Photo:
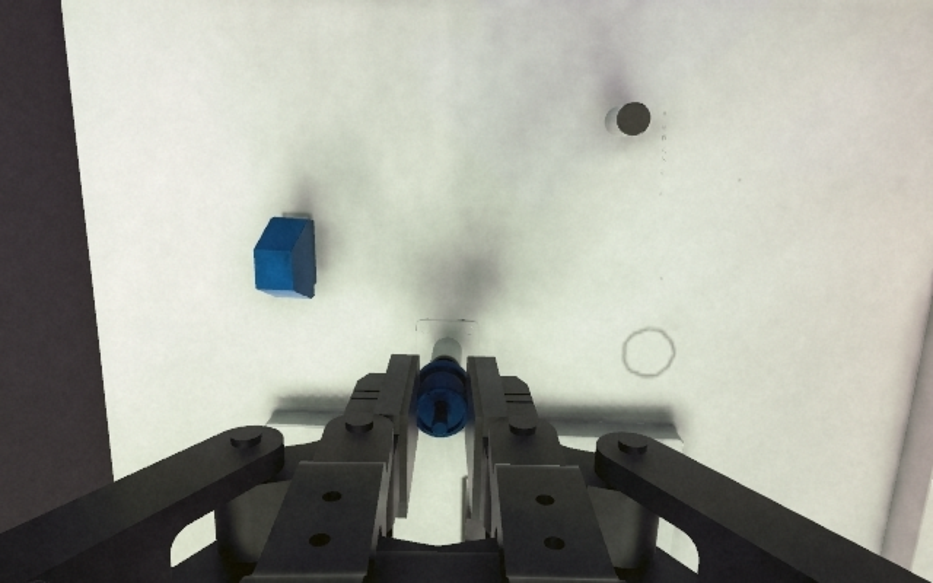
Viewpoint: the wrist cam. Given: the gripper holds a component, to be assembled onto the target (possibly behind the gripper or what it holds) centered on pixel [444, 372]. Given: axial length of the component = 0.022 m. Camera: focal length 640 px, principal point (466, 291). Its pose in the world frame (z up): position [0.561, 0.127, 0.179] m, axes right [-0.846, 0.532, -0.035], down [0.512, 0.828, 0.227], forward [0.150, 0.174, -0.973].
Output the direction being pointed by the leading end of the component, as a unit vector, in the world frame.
[0.00, -0.09, -1.00]
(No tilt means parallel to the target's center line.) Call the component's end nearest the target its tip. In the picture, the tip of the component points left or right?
left
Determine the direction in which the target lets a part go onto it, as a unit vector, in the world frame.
[0.00, 0.00, -1.00]
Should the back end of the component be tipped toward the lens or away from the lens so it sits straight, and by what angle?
Toward the lens, 4°
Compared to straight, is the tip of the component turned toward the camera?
Yes
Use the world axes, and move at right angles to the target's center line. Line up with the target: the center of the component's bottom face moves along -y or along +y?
-y
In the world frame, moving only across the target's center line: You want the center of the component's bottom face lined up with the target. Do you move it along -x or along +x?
-x
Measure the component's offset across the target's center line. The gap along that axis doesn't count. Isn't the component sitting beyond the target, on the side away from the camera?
Yes
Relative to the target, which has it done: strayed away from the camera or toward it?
away
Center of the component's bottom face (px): (442, 384)
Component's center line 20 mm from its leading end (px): (441, 422)
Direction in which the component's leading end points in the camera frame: [-0.02, -0.30, 0.95]
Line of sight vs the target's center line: 21°
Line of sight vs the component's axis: 26°
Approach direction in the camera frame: [0.03, -0.23, 0.97]
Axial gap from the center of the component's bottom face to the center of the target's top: 1.5 mm
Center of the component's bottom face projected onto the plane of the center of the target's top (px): (443, 382)
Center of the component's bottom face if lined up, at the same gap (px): (444, 374)
